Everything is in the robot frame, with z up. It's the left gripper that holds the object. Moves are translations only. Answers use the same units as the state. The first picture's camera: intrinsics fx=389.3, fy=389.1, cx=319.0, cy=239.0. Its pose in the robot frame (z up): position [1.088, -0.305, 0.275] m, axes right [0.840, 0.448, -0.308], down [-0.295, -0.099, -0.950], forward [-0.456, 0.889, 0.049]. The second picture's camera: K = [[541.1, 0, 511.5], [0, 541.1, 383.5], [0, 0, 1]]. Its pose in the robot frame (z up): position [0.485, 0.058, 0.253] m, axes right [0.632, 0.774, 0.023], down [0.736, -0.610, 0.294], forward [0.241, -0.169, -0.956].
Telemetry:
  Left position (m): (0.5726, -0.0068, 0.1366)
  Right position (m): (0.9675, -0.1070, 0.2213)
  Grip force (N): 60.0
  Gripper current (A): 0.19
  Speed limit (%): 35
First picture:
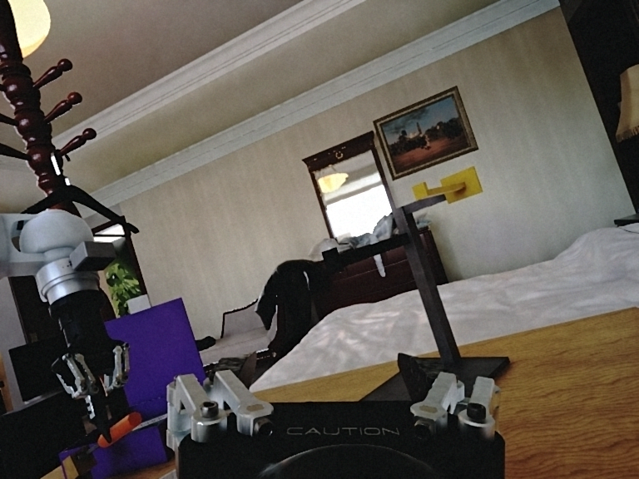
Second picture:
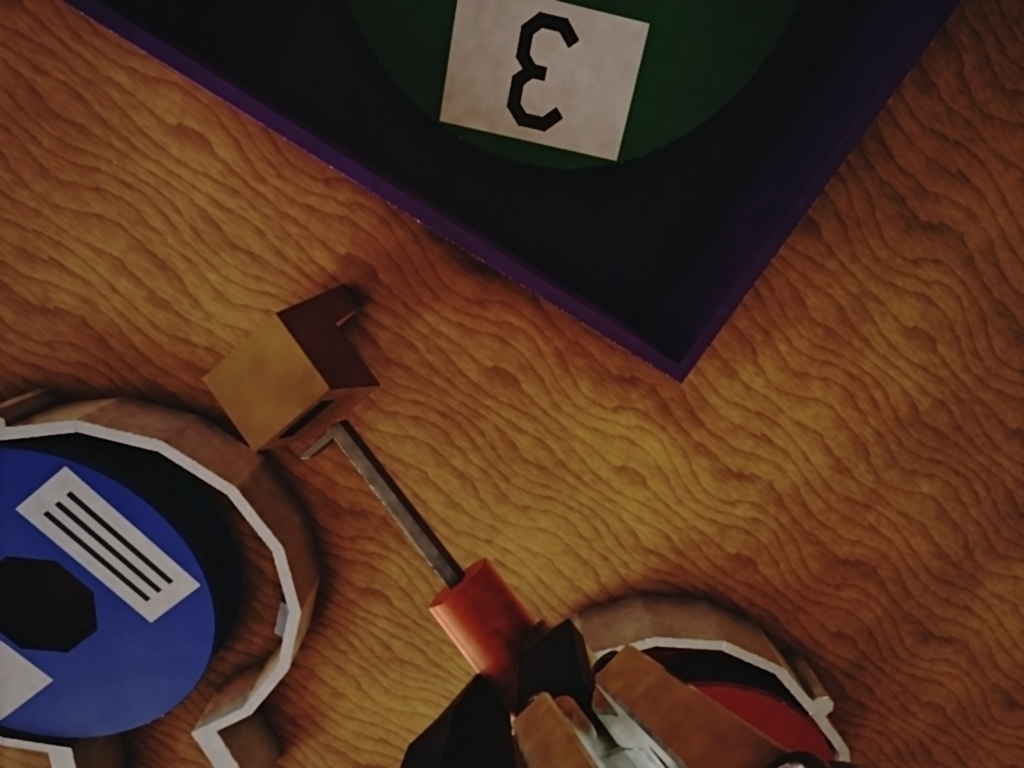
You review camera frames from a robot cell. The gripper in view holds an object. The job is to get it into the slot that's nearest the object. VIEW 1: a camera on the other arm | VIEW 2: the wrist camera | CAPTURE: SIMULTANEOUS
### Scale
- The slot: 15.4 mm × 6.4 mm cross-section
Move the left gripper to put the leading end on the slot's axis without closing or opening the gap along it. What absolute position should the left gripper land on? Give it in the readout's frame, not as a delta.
(0.5717, -0.0061, 0.1392)

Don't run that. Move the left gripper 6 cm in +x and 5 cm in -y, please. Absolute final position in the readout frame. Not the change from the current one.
(0.6326, -0.0568, 0.1366)
